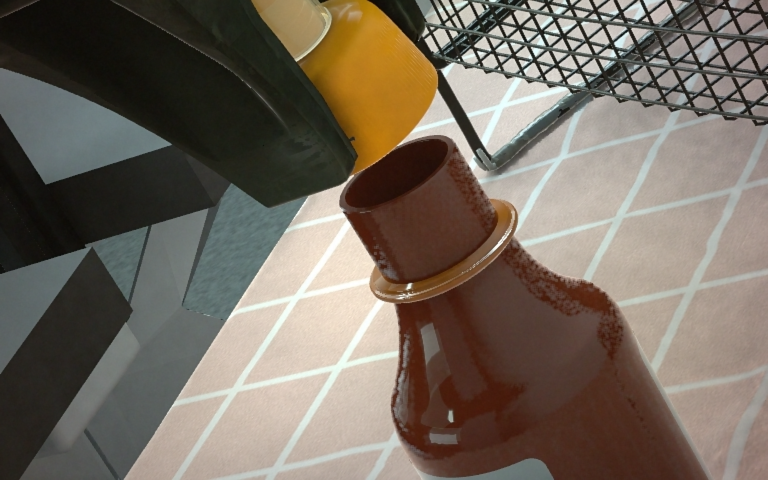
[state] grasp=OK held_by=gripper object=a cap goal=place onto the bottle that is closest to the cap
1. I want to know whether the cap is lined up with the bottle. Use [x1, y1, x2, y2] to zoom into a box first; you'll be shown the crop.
[220, 0, 530, 310]
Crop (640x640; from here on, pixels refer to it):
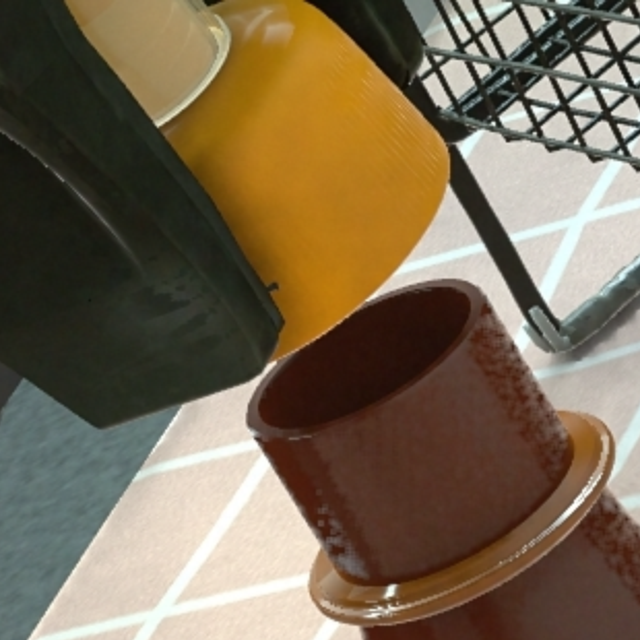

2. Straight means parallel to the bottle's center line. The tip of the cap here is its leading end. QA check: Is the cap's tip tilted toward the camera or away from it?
The tip is tilted 5.1° away from the camera.

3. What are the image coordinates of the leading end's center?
(305, 254)

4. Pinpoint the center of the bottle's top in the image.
(364, 356)

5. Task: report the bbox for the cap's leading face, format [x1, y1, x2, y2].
[160, 128, 452, 383]

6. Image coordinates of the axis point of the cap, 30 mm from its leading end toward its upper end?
(109, 13)

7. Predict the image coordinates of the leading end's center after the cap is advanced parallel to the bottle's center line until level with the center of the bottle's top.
(363, 354)
